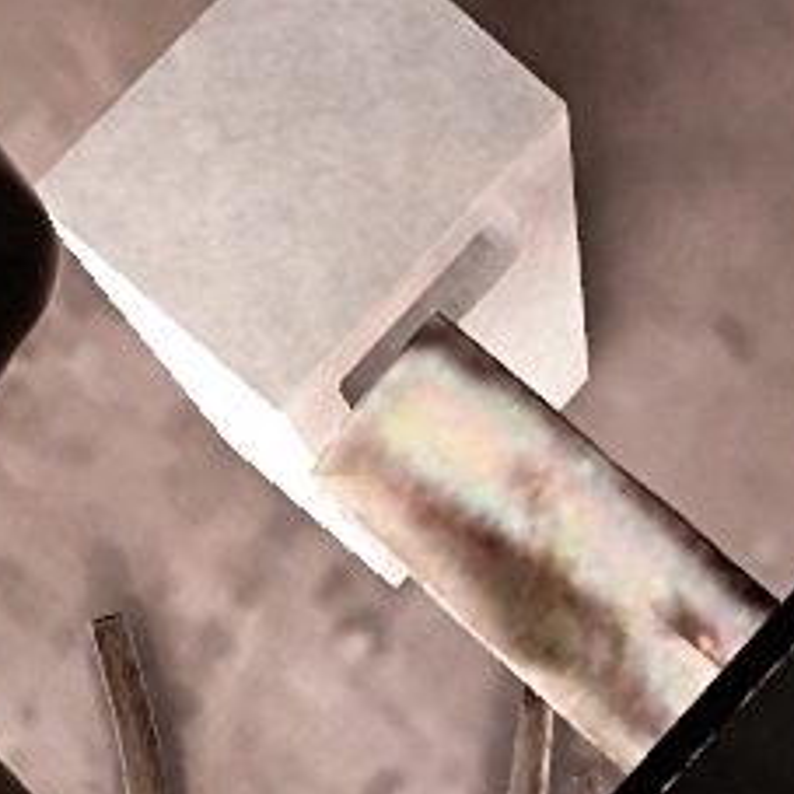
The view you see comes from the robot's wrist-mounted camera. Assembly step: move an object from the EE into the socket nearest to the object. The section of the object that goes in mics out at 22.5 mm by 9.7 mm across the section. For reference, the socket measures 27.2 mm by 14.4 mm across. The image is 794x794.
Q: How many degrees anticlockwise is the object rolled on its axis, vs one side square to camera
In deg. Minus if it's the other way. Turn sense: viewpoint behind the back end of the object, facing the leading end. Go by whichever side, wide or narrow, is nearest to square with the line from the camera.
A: -5

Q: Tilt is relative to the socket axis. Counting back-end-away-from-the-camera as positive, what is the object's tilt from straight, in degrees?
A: 3 degrees

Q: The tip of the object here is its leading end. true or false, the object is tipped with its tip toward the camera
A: true

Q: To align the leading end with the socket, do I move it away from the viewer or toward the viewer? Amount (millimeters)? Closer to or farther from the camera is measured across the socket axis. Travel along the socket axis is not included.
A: 11 mm away

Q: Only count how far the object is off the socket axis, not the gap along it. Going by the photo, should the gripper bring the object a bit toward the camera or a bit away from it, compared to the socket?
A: A bit away from the camera, 11 mm.
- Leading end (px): [371, 395]
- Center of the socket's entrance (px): [434, 316]
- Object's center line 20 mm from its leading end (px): [523, 526]
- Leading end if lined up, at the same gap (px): [463, 341]
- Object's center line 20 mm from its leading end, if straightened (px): [521, 526]
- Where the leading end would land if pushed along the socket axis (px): [340, 368]
